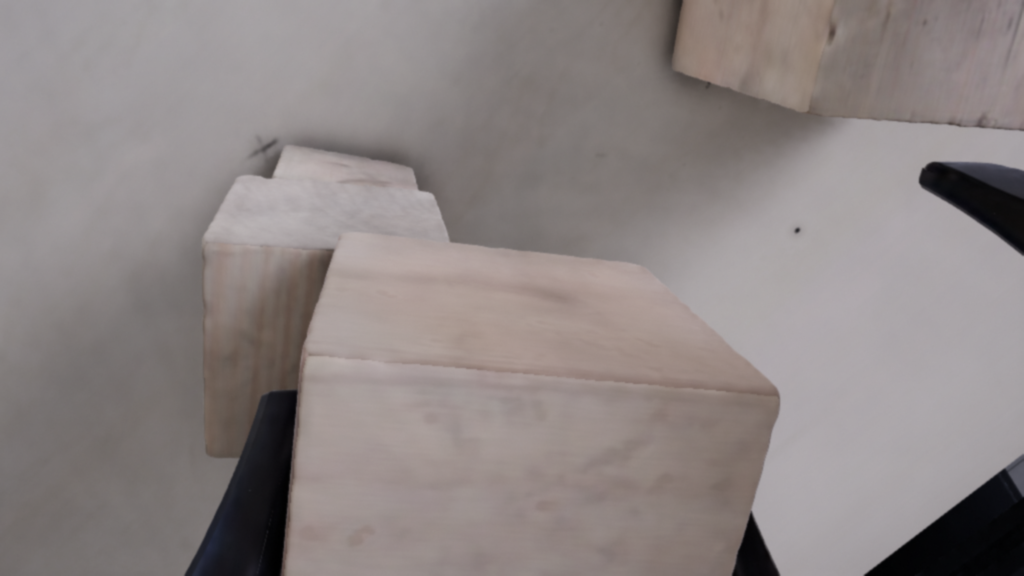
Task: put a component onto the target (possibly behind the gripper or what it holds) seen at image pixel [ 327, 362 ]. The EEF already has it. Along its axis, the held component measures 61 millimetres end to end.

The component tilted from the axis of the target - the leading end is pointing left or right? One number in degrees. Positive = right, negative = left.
2
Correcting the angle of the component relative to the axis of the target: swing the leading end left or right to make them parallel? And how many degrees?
Left, 2 degrees
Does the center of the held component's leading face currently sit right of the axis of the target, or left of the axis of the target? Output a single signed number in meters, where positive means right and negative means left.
0.0293
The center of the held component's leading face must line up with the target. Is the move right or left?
Left
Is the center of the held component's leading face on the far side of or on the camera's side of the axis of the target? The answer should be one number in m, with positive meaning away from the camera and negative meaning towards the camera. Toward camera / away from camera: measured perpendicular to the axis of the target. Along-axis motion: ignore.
0.0063
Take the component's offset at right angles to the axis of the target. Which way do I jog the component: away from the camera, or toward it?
toward
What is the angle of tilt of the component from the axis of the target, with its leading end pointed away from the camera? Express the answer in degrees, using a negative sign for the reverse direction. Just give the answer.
6
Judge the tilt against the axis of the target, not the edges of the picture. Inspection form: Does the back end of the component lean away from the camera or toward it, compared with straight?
The back end leans 6° toward the camera.
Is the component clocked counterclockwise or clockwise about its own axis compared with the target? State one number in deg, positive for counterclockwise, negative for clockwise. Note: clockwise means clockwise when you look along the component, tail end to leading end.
-2
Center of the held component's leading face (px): x=474, y=386
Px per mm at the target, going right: 5.0
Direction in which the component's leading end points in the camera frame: [-0.14, -0.30, 0.94]
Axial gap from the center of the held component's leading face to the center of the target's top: 0.0068 m
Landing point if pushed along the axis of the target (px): x=469, y=370
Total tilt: 6 degrees
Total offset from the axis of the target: 0.0300 m
